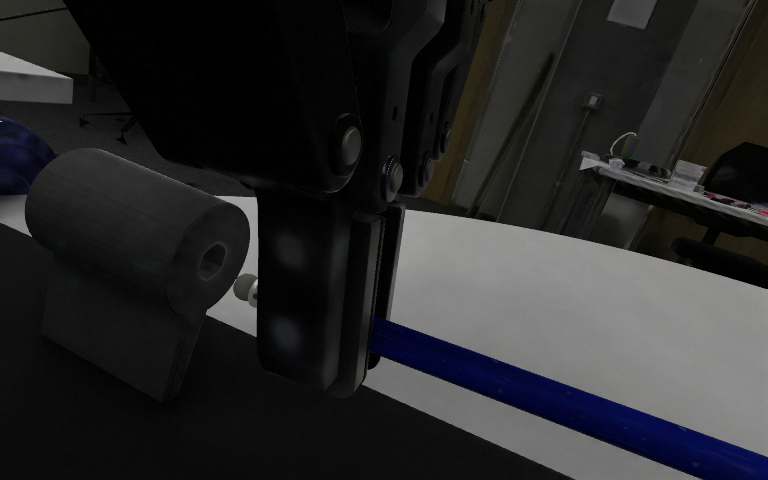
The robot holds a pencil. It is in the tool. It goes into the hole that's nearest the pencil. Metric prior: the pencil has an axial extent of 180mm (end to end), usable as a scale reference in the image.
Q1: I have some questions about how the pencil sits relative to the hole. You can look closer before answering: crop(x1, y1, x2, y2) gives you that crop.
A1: crop(170, 230, 270, 330)
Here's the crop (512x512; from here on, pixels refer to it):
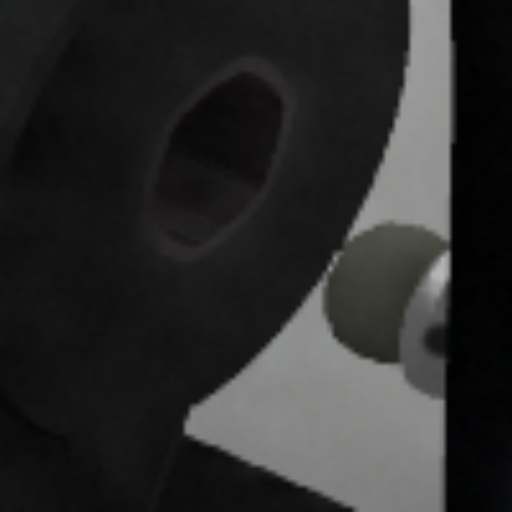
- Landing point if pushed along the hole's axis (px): [221, 217]
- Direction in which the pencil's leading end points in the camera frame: [-0.92, -0.28, 0.28]
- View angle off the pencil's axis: 59°
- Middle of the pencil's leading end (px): [341, 273]
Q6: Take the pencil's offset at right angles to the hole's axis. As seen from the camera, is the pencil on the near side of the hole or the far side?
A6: far
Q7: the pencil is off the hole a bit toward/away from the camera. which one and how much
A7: away, 2.4 mm
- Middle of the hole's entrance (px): [219, 159]
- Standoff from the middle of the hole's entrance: 6.5 mm
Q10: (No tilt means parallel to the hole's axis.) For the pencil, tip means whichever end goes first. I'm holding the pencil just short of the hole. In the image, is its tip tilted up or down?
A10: Down
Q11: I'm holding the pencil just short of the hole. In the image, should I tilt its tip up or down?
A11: Up
